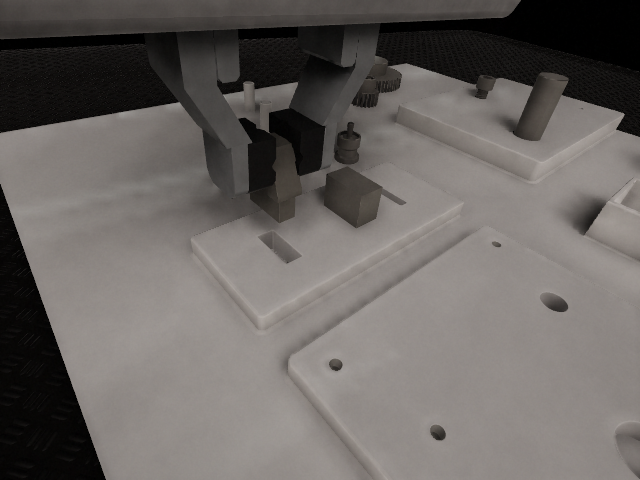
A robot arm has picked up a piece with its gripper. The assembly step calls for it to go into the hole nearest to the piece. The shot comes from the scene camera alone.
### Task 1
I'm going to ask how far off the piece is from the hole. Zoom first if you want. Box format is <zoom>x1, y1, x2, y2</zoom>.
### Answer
<zoom>200, 170, 330, 300</zoom>
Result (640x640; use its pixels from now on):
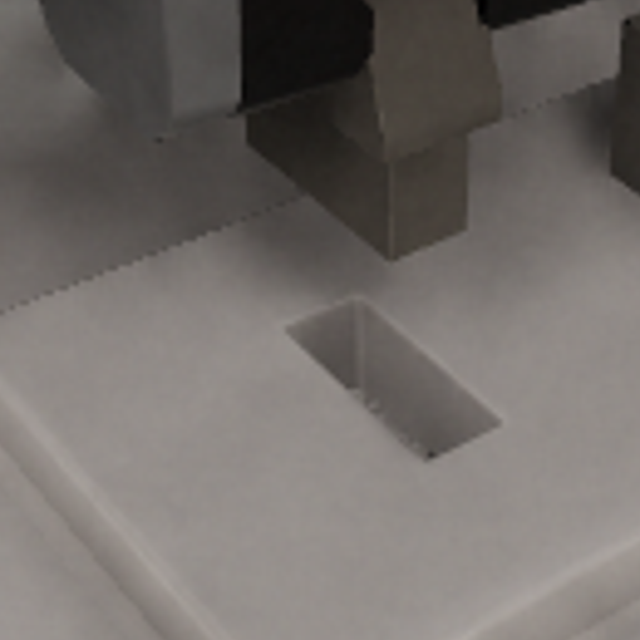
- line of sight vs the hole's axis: 50 deg
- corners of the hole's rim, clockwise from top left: (280, 325), (358, 292), (505, 421), (425, 461)
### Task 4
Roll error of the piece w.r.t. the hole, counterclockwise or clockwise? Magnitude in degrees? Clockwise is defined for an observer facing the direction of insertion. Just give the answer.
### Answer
0 deg
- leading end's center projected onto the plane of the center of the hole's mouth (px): (356, 351)
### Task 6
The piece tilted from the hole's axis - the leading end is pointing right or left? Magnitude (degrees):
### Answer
0 deg
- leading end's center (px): (353, 185)
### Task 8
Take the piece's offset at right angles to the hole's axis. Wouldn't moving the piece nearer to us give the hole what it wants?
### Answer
Yes
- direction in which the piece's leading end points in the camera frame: [-0.08, 0.77, 0.63]
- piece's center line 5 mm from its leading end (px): (353, 127)
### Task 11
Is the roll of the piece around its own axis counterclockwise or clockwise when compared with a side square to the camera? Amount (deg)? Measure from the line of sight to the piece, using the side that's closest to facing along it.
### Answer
35 deg counterclockwise
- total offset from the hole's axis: 0.004 m
